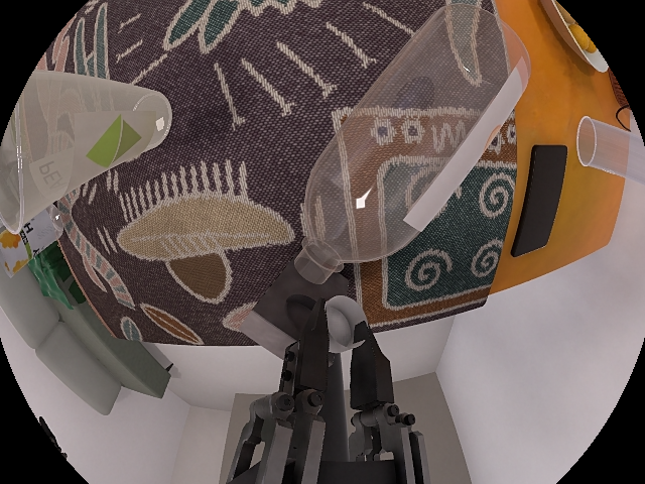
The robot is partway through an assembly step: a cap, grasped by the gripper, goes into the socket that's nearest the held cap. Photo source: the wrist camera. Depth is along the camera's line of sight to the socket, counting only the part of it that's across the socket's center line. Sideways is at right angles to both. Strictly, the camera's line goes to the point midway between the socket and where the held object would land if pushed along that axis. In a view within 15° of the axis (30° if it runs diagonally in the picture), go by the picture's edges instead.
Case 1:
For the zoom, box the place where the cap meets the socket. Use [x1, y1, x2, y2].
[250, 230, 410, 390]
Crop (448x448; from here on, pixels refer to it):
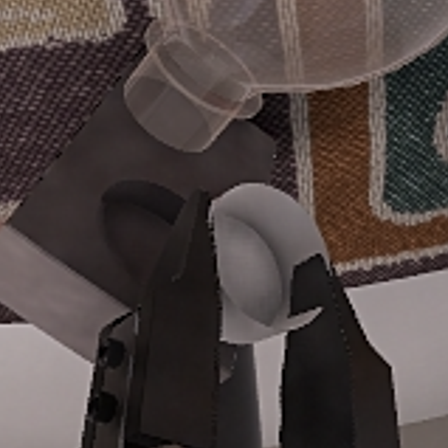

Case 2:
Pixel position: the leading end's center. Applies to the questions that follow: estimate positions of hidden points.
(229, 275)

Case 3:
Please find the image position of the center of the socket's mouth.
(165, 237)

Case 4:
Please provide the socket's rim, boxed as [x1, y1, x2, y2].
[98, 179, 226, 301]

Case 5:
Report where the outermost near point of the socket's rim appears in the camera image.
(125, 270)

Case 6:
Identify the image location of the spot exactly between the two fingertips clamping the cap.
(255, 219)

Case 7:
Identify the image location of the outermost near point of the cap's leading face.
(185, 317)

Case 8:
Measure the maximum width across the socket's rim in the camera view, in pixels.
151 px

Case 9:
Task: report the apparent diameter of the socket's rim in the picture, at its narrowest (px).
93 px

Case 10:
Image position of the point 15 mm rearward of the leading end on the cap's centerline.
(272, 254)

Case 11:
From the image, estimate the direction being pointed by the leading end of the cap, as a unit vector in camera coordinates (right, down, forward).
[-0.56, 0.55, 0.63]

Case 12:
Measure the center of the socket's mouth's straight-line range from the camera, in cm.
15.3 cm

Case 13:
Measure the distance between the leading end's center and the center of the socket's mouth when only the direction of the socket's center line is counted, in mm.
7.0 mm

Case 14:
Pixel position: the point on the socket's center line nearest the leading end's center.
(181, 220)

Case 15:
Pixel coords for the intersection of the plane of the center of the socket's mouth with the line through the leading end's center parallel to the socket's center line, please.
(211, 292)

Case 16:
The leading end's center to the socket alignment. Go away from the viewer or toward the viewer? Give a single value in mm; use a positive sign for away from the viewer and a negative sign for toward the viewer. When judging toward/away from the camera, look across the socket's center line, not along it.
2.3

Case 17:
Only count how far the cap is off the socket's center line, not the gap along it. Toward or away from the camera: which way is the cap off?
Toward the camera

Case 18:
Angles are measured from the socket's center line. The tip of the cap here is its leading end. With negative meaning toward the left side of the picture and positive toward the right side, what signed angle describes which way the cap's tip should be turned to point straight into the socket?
+10°

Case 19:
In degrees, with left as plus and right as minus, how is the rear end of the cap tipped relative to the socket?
-10°

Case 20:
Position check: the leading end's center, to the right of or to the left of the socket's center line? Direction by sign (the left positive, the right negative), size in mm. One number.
-16.5

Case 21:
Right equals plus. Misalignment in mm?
16.5 mm

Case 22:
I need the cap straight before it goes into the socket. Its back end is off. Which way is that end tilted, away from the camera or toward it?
Toward the camera.
